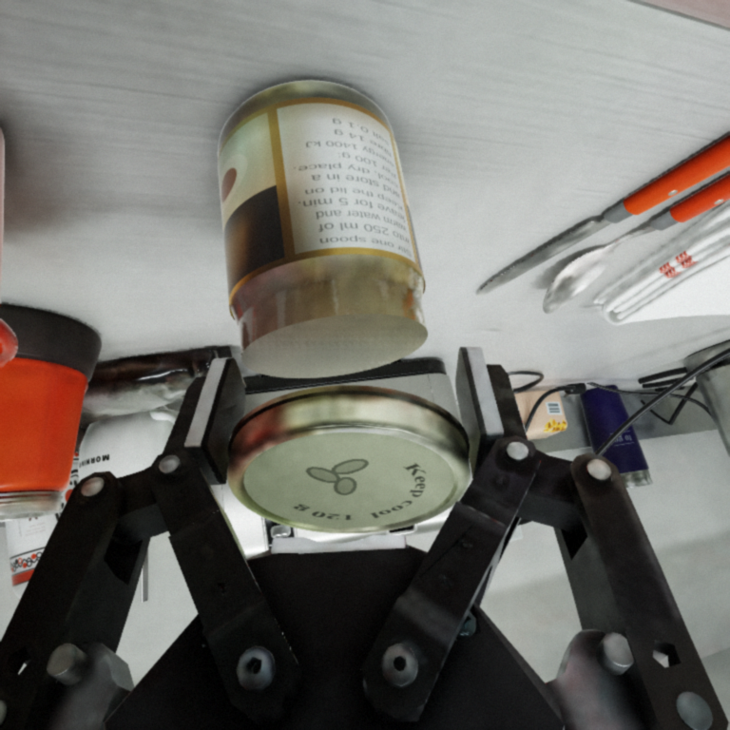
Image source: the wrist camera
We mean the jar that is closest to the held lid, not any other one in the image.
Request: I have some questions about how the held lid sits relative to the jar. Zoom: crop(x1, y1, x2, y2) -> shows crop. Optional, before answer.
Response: crop(130, 200, 490, 560)
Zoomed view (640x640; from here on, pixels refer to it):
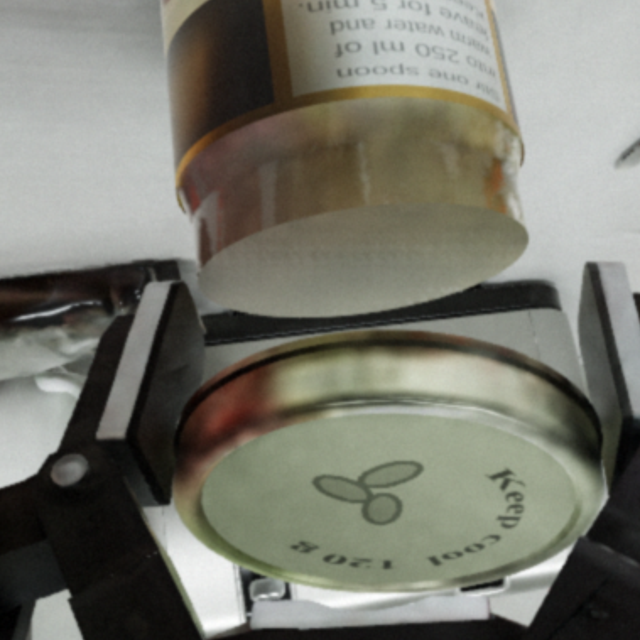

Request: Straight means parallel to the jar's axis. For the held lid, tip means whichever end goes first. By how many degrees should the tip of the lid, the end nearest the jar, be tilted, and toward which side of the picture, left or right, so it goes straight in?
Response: 7° to the left

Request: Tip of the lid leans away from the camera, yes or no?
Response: Yes

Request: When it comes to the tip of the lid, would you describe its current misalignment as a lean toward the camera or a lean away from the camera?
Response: Away

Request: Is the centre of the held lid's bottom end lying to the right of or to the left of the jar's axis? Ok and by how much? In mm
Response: 0.6 mm left

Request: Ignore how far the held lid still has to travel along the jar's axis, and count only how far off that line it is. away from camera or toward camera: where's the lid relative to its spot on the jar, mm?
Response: toward camera, 11.8 mm

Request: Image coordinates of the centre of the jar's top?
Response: [366, 269]

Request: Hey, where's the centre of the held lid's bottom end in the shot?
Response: [390, 456]

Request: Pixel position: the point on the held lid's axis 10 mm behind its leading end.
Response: [389, 507]

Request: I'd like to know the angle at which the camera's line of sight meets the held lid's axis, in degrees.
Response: 61

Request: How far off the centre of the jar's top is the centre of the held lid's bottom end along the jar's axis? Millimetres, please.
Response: 39.3 mm

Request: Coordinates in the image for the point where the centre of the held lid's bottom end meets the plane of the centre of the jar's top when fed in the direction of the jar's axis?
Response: [360, 250]

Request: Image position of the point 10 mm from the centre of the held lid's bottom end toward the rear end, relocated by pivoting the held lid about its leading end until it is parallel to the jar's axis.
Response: [398, 513]
